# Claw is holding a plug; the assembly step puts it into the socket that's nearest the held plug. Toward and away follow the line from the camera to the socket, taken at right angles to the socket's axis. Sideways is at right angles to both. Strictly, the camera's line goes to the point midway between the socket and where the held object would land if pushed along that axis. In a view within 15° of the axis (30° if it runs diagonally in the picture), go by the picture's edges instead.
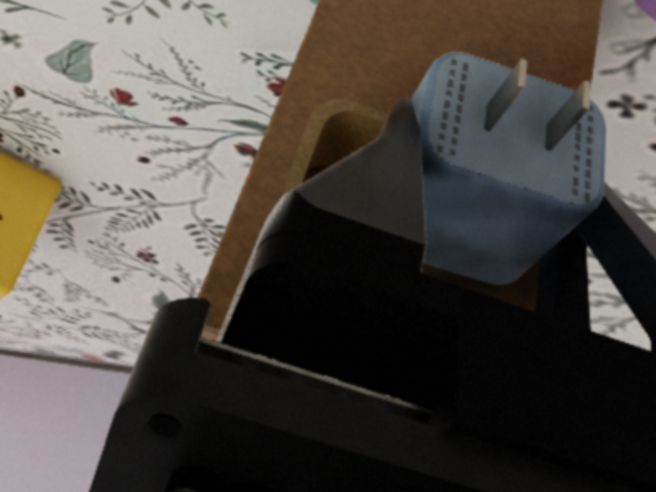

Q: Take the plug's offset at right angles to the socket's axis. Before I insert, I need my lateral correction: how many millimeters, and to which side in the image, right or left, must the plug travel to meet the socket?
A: 14 mm, left

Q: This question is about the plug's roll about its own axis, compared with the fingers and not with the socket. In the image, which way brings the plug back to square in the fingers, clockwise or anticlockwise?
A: clockwise

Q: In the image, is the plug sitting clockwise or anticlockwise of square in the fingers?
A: anticlockwise

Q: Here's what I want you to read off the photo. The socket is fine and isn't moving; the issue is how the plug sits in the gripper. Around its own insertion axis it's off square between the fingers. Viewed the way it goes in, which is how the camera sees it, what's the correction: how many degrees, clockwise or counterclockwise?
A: 2 degrees clockwise

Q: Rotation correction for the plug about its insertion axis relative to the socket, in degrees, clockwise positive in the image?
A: +5

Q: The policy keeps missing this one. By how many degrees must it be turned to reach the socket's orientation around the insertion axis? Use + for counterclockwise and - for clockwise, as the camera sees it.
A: -5°

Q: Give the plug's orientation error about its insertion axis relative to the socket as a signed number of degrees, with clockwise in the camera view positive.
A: -5°
